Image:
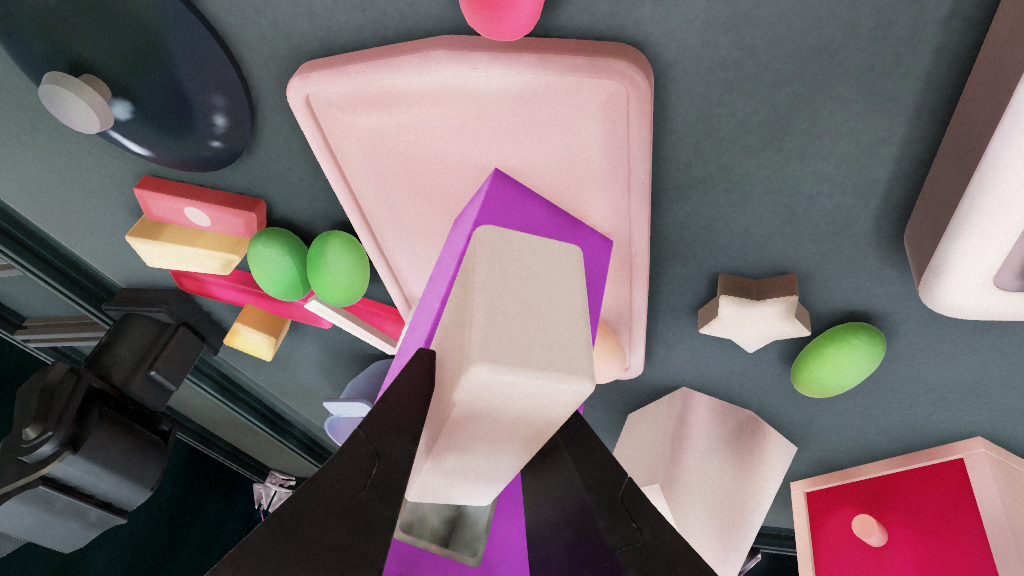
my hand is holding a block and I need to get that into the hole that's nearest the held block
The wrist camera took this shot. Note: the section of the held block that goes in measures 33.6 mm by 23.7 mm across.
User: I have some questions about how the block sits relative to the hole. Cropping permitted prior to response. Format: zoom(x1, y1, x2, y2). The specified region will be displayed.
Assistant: zoom(210, 56, 730, 576)
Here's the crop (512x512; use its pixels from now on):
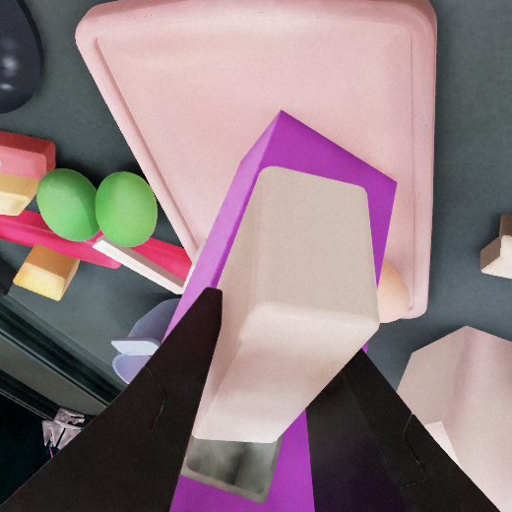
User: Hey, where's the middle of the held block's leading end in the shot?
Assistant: (236, 382)
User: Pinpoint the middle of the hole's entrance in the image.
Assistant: (242, 423)
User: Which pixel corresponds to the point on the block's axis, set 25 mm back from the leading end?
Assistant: (259, 345)
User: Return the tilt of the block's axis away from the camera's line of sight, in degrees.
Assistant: 25
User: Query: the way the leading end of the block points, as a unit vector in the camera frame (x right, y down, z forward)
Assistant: [-0.31, 0.58, 0.75]
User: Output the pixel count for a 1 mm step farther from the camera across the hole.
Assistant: 3.0
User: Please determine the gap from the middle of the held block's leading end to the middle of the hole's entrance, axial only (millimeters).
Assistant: 19.0
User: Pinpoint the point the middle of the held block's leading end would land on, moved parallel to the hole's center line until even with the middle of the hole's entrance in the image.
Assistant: (211, 396)
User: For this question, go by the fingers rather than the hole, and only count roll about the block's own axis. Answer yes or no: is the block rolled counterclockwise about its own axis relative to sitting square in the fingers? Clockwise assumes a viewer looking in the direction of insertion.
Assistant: yes
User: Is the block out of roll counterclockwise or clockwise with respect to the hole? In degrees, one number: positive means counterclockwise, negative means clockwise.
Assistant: 13
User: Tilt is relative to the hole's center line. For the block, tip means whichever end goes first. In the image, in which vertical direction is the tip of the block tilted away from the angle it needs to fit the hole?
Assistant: Down
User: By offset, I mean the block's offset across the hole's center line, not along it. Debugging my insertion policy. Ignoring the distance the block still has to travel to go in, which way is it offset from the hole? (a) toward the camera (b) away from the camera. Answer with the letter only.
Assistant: a
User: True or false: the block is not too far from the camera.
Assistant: True
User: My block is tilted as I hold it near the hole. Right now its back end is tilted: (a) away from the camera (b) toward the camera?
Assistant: b
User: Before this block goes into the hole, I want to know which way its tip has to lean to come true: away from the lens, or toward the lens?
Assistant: Toward the lens
